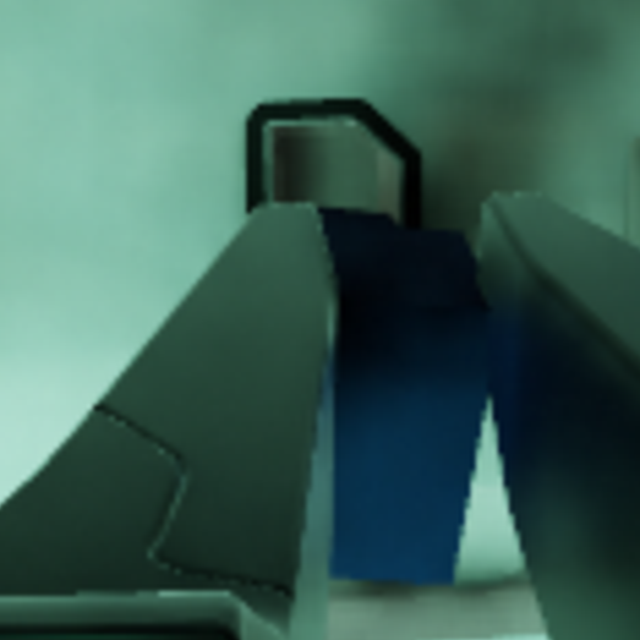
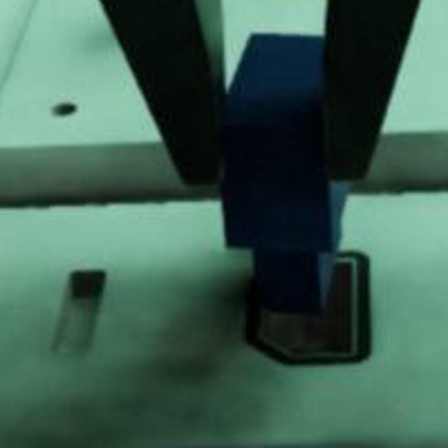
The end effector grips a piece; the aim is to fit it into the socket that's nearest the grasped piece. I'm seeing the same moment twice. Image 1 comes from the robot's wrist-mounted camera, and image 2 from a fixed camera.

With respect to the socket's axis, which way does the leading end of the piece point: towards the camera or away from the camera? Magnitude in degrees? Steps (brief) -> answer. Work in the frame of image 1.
Leading end at [351, 305]
20 mm back along its center line: [380, 408]
If it were straight, that would be at [382, 415]
The difference has a component of 7.1 px towards the camera
At about 12.38 px/mm, that's 7.1 / 12.38 = 0.6 mm
Its tail end leans asin(0.6 / 20) = 2° that way, so its leading end points away from the camera
Answer: away, 2°
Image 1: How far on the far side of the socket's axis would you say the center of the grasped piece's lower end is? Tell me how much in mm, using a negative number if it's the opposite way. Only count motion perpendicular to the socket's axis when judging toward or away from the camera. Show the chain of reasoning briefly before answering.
Image 1: leading end at [351, 305], socket at [335, 234]
Image 2: leading end at [299, 271], socket at [308, 306]
Let g be the gap along the axis, d the offset away from image 1's camera, and s the offset to the right in image 1
s ≈ -0.3 mm
In image 1 it looks 6.1 mm out along the axis: 0.37 g + 0.93 d = 6.1
In image 2 it looks 4.1 mm out along the axis: 0.83 g + 0.55 d - 0.11 s = 4.1
Solving: g = 0.8 mm, d = 6.3 mm
Answer: 6.3
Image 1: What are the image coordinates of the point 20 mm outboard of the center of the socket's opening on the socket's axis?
[364, 334]
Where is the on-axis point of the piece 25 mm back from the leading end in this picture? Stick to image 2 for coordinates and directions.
[287, 87]
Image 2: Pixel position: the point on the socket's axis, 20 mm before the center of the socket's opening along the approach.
[298, 155]
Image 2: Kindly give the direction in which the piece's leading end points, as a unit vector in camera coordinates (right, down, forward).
[0.04, 0.87, 0.50]
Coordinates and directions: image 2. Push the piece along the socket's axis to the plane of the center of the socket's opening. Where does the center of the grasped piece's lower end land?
[299, 277]
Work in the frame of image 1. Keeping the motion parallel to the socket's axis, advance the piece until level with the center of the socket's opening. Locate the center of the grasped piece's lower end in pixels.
[350, 302]
